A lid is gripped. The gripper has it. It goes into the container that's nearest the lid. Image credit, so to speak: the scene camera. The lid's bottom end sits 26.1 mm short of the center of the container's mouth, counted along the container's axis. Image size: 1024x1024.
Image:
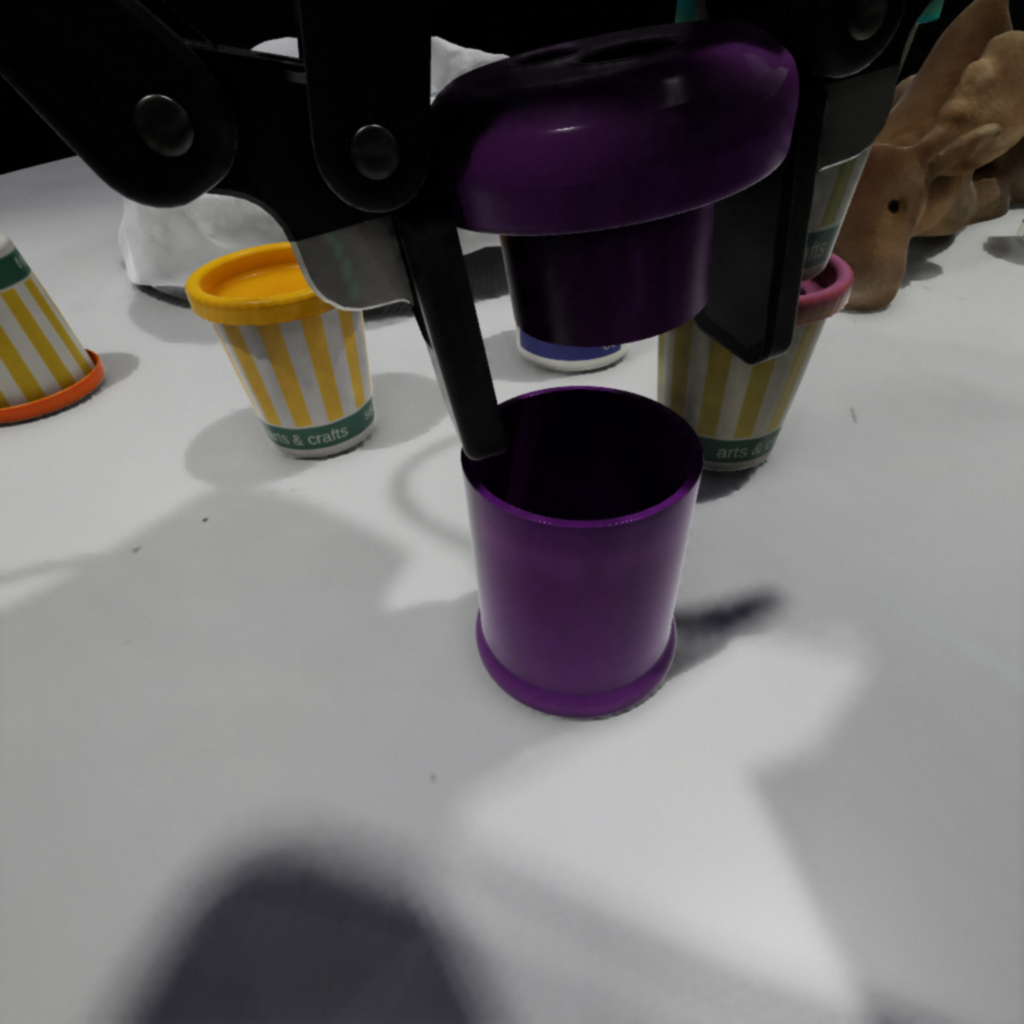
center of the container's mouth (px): [579, 445]
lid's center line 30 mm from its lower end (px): [592, 53]
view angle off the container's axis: 55°
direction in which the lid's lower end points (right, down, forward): [0.17, 0.72, 0.67]
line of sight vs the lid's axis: 66°
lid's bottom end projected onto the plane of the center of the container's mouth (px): [600, 441]
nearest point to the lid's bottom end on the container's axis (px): [584, 302]
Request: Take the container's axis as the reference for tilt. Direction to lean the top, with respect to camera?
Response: Away from the camera.
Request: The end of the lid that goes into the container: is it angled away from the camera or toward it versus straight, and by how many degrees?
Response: Away from the camera, 2°
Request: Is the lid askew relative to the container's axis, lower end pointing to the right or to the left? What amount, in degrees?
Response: right, 7°
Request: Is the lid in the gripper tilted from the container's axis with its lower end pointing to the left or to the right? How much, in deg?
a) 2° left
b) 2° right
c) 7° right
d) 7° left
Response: c
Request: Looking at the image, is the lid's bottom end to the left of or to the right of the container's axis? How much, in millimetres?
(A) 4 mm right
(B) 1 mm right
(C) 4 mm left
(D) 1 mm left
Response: A
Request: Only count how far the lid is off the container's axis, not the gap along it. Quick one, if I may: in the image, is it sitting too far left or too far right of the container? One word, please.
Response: right
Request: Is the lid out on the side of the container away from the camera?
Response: Yes
